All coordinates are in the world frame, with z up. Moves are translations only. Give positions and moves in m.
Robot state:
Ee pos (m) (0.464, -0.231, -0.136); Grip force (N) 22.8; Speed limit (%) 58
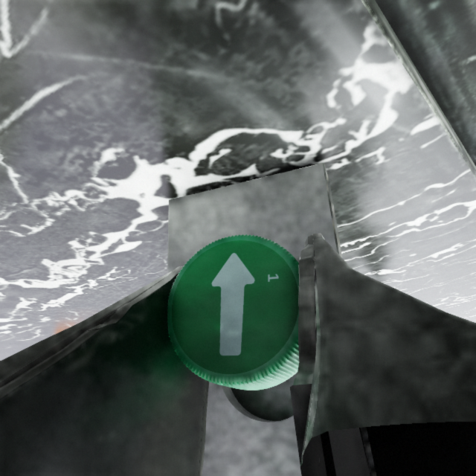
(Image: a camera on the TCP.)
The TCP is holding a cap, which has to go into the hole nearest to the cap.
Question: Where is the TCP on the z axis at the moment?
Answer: -0.136 m
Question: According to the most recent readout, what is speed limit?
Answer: 58%
